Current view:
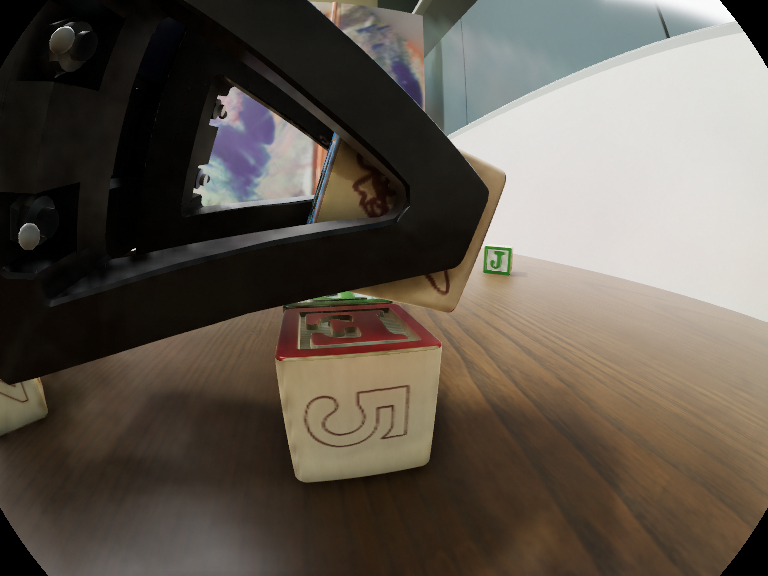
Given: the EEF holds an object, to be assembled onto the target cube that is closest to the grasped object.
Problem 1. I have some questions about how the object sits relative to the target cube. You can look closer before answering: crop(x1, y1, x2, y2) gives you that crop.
crop(210, 130, 580, 500)
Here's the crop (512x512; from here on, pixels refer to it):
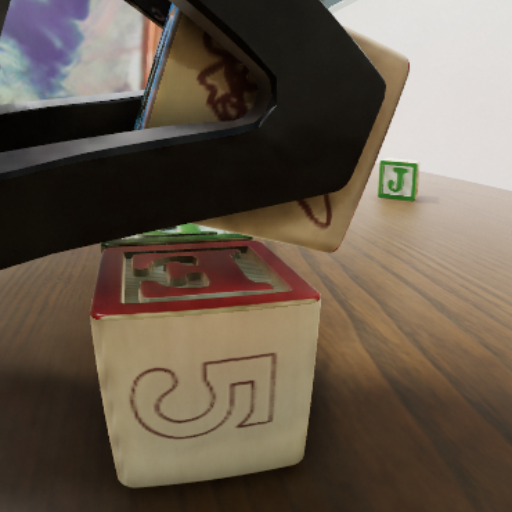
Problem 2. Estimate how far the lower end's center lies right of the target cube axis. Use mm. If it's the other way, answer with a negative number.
4
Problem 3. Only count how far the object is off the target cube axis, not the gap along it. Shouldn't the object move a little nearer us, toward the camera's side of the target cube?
Yes
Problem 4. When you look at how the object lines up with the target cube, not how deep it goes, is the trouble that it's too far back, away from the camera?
Yes
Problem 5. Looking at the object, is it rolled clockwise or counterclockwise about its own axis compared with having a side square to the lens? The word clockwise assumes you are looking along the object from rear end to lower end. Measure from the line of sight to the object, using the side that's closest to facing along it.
Counterclockwise
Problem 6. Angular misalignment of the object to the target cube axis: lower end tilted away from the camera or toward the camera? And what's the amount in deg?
8.9 degrees away
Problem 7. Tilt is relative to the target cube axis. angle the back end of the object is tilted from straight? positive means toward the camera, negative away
+8.9°
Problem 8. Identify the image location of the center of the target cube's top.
[194, 268]
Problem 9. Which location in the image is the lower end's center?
[217, 197]
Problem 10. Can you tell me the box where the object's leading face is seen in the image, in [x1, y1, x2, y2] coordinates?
[119, 151, 335, 259]
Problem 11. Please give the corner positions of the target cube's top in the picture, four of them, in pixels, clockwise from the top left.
[101, 245], [260, 238], [329, 297], [85, 317]
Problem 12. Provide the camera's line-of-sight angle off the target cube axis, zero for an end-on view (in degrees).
70.8
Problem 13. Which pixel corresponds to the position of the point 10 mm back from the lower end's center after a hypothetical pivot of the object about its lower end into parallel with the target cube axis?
[217, 134]
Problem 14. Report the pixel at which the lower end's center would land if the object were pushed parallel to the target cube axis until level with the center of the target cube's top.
[216, 258]
